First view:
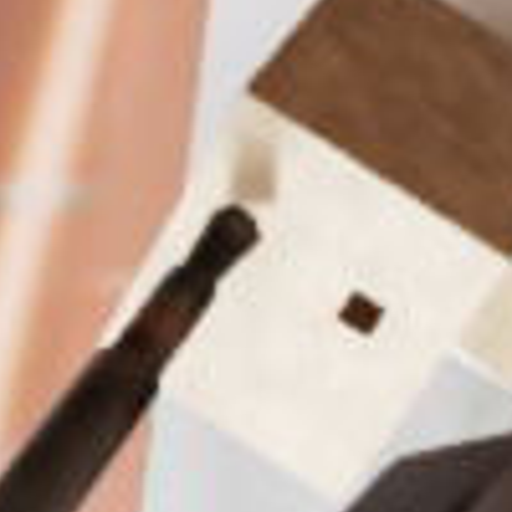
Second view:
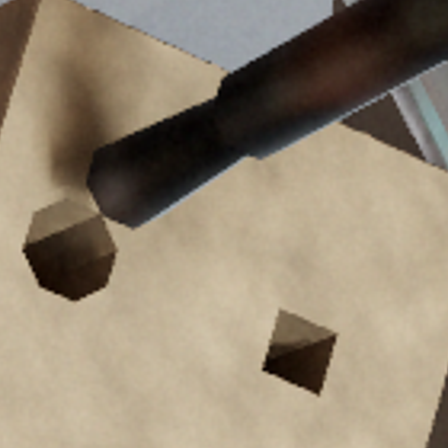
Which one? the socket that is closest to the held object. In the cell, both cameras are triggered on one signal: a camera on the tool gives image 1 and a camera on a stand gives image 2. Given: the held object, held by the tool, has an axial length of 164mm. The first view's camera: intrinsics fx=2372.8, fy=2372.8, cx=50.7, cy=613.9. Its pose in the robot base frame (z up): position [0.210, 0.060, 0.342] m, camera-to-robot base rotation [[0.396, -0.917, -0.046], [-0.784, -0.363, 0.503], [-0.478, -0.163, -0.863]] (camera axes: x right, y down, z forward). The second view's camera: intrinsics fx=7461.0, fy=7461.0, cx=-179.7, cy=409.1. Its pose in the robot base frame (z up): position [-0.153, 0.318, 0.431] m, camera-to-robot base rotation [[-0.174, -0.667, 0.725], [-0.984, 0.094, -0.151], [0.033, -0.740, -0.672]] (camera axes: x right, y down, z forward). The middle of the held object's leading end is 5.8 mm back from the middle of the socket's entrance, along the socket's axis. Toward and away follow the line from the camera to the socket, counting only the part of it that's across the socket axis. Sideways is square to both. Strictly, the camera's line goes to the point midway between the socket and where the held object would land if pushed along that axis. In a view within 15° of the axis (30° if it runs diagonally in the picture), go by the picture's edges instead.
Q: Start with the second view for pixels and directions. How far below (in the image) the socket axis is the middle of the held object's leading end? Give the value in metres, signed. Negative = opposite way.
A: -0.0027
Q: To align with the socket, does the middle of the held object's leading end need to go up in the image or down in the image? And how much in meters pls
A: down, 0.0027 m
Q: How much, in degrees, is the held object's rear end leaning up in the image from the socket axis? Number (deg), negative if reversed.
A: 3
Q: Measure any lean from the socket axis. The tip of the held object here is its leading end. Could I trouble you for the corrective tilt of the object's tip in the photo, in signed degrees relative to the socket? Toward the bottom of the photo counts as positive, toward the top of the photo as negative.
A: -3°
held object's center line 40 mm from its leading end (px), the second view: [400, 32]
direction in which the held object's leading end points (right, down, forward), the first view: [0.32, -0.49, 0.81]
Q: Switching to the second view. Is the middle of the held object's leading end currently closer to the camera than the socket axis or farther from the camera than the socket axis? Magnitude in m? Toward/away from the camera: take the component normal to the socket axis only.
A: farther, 0.0028 m
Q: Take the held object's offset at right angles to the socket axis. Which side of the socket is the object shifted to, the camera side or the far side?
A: The far side, 2.8 mm.
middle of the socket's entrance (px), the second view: [70, 249]
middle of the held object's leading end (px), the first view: [232, 228]
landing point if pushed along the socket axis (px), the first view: [247, 209]
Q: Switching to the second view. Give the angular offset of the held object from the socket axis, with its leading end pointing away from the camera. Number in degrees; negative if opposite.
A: -4
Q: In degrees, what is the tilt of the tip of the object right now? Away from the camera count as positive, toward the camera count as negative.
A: -4°
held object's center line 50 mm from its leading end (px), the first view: [114, 390]
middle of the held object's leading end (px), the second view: [120, 187]
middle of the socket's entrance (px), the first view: [232, 231]
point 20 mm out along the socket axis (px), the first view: [181, 298]
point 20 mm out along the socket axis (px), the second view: [192, 197]
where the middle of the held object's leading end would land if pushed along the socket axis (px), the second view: [86, 202]
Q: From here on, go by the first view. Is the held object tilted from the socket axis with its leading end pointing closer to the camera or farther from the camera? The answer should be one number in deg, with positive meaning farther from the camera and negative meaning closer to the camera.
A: 5
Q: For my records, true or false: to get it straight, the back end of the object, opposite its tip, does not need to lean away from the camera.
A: False
